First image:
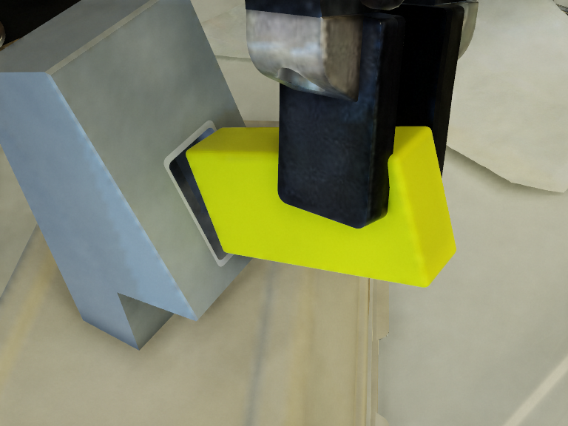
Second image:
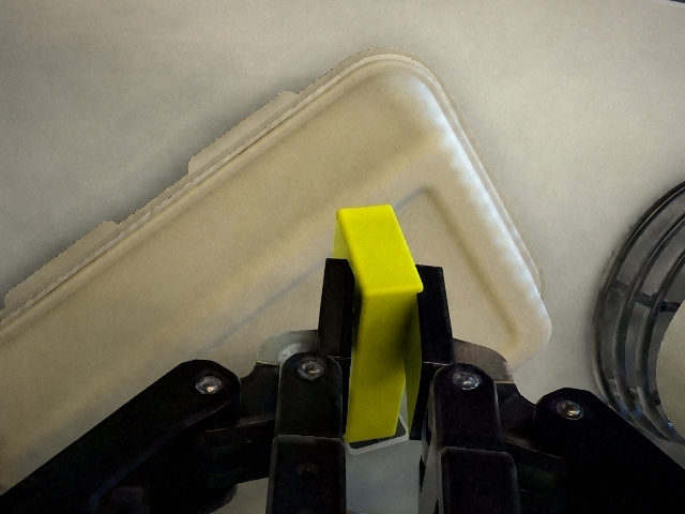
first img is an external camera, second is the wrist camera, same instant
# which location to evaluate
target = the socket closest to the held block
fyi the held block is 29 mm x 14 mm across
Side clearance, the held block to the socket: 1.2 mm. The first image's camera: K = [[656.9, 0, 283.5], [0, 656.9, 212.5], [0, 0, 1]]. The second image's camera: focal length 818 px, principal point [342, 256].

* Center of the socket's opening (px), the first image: [215, 195]
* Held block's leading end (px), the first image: [221, 190]
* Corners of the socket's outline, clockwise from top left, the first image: [167, 164], [211, 125], [257, 221], [219, 262]
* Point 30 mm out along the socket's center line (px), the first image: [307, 211]
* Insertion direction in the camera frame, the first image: [-0.75, -0.14, 0.65]
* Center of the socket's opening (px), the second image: [358, 398]
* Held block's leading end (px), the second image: [358, 397]
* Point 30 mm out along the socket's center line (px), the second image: [367, 323]
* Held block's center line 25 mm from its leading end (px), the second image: [365, 339]
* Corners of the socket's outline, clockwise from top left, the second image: [312, 365], [363, 352], [407, 434], [351, 450]
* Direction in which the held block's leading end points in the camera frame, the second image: [-0.07, 0.72, 0.69]
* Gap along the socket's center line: 2.3 mm
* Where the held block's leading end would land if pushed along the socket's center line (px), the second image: [357, 402]
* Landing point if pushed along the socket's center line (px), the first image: [215, 189]
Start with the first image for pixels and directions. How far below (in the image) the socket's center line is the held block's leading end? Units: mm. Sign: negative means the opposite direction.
-1.5
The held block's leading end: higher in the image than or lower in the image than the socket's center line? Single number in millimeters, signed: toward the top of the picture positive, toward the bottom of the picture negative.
+1.5
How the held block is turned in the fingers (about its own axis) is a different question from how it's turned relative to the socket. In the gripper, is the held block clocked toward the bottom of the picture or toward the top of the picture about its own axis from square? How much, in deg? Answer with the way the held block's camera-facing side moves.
15 deg down
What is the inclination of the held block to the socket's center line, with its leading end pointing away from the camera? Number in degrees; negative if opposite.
+1
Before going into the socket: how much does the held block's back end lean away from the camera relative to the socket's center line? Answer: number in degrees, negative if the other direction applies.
-1
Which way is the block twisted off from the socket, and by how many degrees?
Clockwise, 9°
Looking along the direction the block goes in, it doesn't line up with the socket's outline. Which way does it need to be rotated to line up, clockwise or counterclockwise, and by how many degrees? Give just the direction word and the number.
counterclockwise 9
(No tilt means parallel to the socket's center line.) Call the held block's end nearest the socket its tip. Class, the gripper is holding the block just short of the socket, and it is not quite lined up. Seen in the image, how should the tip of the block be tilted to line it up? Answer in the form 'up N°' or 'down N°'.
up 3°
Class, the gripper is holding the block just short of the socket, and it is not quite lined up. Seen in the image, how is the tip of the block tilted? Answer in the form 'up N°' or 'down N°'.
down 3°
